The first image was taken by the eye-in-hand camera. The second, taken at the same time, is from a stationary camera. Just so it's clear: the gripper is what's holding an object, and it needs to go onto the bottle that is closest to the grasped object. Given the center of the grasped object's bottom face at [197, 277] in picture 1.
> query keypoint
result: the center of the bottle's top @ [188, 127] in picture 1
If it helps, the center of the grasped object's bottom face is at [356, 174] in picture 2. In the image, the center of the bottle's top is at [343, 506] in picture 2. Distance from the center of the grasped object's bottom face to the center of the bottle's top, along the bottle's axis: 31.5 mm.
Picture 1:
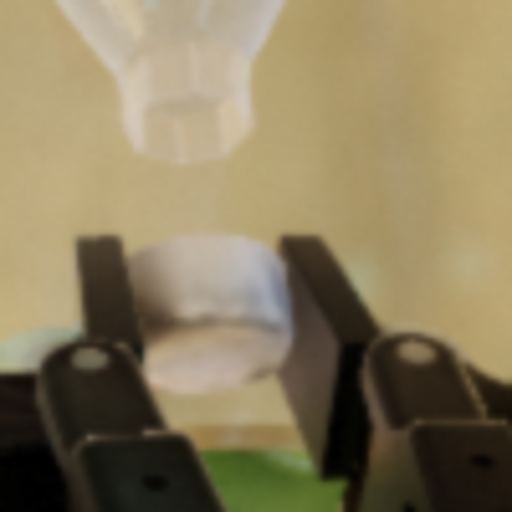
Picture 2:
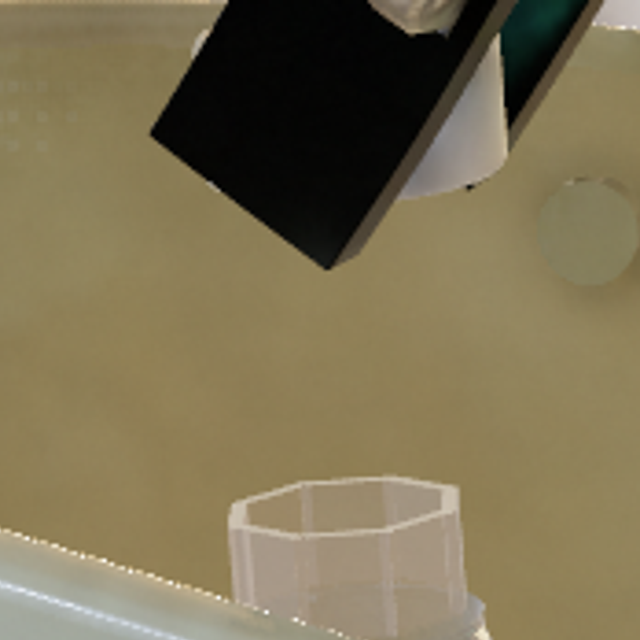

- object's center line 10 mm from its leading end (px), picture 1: [203, 334]
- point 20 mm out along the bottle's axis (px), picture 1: [196, 226]
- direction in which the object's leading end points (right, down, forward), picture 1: [0.00, -0.84, 0.54]
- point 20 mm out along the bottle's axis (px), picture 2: [326, 298]
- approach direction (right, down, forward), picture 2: [0.07, 0.97, 0.25]
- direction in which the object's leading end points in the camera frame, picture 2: [0.06, 0.96, 0.27]
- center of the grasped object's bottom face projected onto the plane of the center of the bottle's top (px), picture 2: [382, 505]
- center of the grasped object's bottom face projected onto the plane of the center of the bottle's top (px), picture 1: [185, 115]
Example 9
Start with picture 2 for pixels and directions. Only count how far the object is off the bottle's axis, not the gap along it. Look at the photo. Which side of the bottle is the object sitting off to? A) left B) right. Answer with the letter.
B
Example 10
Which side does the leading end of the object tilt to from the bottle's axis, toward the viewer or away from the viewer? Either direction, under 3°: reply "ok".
ok
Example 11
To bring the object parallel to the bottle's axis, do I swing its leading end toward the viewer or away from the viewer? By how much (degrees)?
1° toward
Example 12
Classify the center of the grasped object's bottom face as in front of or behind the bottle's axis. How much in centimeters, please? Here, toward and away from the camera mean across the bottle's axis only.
0.06 cm in front
